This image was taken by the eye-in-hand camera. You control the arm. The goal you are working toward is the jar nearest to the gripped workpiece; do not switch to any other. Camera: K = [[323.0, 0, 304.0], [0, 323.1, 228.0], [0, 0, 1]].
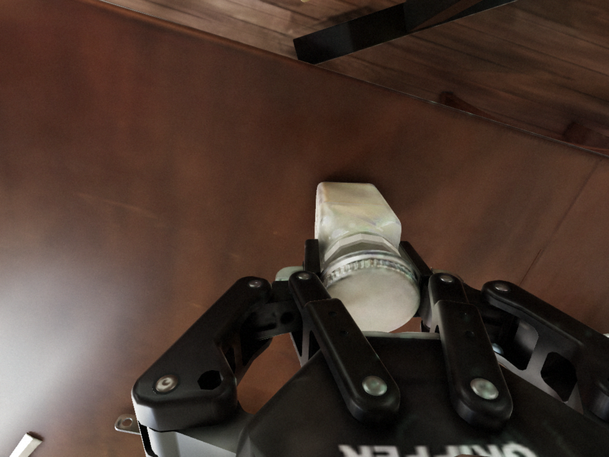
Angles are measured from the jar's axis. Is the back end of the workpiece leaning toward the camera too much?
No
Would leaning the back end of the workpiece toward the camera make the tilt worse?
No
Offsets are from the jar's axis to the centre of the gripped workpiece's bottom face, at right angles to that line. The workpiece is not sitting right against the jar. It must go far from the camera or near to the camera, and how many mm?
Near to the camera, by 1.8 mm.
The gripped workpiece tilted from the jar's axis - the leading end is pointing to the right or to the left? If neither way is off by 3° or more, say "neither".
Right
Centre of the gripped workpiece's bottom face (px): (365, 288)
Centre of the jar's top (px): (363, 277)
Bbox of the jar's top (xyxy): [321, 239, 405, 312]
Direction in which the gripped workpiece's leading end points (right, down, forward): [0.02, -0.57, 0.82]
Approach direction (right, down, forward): [0.02, -0.37, 0.93]
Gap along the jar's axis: 5.7 mm
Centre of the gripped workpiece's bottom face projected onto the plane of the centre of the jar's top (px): (364, 281)
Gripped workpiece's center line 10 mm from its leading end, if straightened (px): (369, 301)
